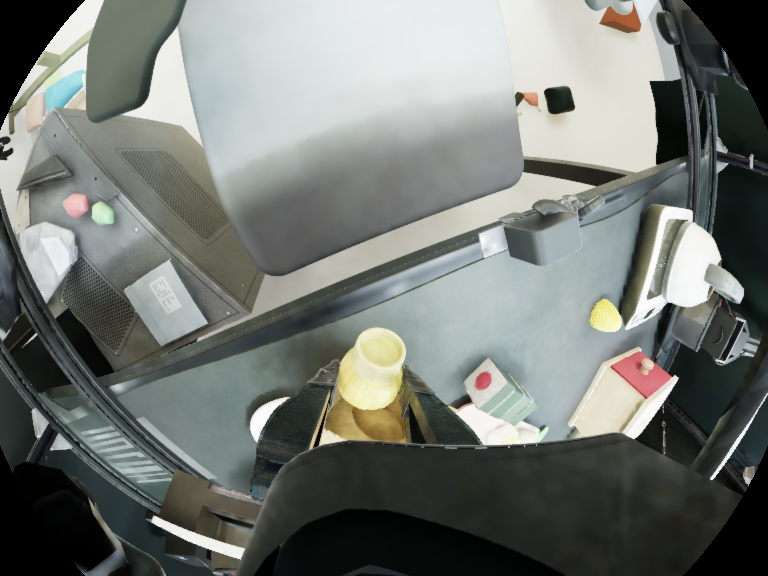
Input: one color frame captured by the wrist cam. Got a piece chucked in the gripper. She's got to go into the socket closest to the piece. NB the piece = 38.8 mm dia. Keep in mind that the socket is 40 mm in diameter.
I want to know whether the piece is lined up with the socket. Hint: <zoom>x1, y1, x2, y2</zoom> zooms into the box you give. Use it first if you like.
<zoom>300, 280, 490, 470</zoom>
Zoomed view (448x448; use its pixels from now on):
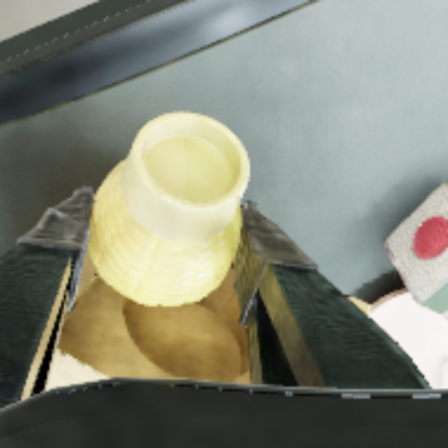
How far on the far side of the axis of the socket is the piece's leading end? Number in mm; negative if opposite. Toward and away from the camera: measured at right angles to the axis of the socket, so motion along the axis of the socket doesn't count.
8.3
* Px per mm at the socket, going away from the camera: 3.1
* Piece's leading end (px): [158, 241]
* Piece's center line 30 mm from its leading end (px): [183, 180]
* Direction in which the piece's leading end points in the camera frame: [-0.23, 0.72, 0.66]
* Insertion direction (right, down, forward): [-0.28, 0.80, 0.54]
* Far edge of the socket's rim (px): [221, 262]
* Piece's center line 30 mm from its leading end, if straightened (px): [189, 166]
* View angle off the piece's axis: 30°
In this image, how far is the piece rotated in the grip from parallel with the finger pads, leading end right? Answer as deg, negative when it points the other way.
-3
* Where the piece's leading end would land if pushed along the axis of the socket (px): [148, 264]
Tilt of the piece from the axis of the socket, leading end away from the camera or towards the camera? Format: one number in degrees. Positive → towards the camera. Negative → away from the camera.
-9
